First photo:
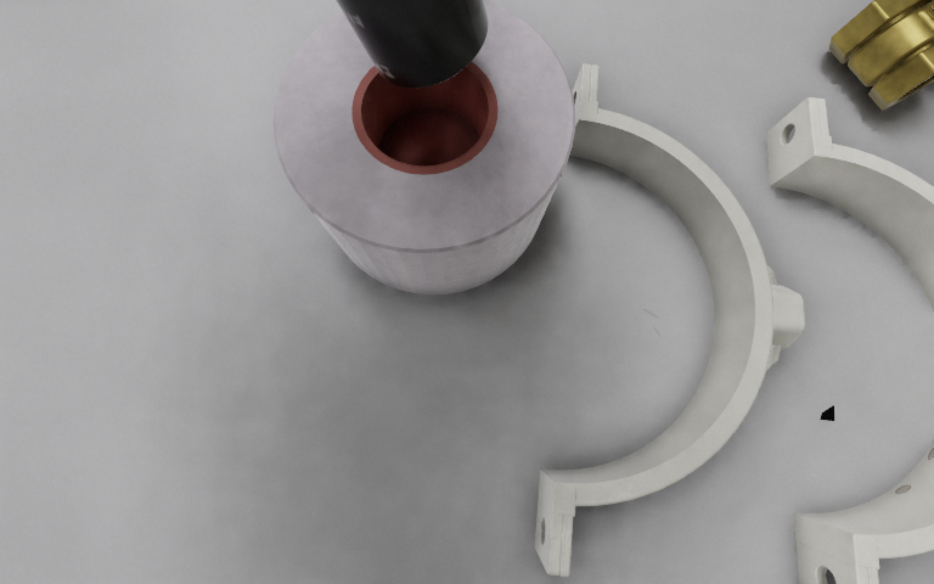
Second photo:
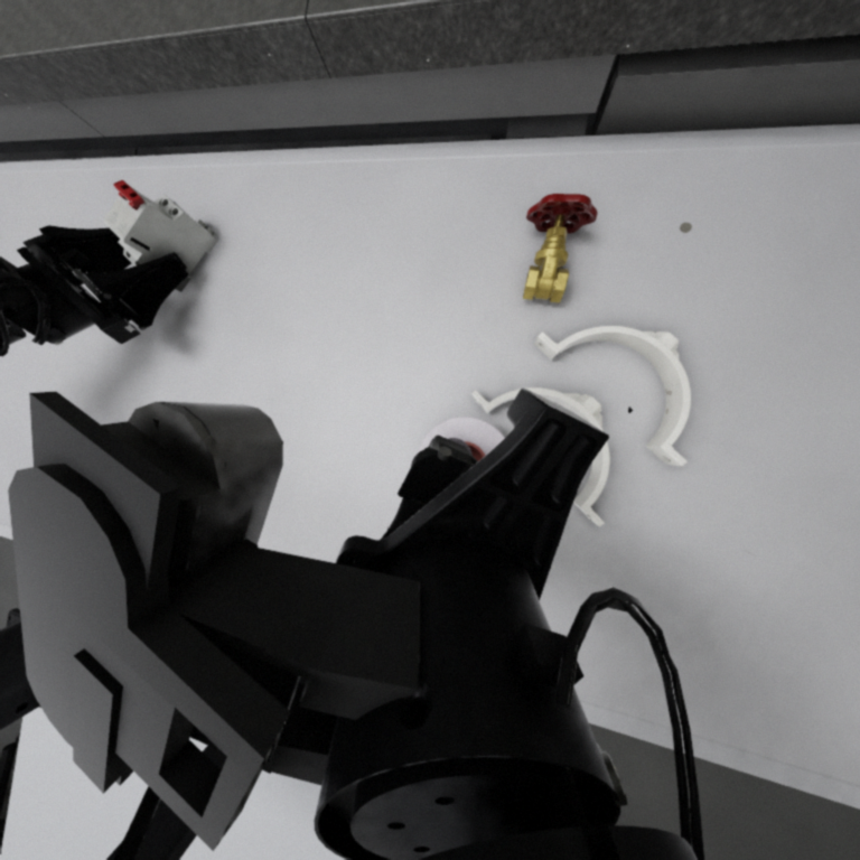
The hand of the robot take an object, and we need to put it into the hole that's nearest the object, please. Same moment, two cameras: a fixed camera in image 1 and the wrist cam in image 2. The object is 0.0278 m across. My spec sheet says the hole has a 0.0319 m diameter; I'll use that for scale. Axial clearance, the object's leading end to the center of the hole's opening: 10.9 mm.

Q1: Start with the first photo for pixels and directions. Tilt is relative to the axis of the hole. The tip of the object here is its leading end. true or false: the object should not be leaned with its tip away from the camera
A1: false
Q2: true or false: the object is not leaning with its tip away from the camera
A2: true
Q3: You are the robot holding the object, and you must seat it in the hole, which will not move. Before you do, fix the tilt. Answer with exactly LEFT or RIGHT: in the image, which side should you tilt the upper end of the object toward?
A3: RIGHT
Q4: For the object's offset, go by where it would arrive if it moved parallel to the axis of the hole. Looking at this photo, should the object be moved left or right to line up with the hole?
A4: It should be moved left.
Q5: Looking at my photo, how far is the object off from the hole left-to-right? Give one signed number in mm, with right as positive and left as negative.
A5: +3.1 mm
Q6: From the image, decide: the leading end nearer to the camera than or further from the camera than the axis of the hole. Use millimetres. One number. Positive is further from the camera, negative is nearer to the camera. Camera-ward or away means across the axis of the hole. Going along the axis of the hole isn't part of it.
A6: 9.2
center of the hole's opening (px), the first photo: (425, 108)
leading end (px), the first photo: (430, 42)
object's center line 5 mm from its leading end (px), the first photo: (423, 23)
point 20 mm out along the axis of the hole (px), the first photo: (417, 45)
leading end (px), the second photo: (454, 455)
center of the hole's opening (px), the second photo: (463, 464)
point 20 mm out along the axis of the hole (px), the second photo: (461, 467)
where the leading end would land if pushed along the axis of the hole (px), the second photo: (456, 454)
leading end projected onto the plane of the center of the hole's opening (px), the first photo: (433, 76)
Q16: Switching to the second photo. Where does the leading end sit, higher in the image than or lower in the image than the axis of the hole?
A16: higher
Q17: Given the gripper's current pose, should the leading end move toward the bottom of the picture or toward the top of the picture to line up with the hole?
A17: down
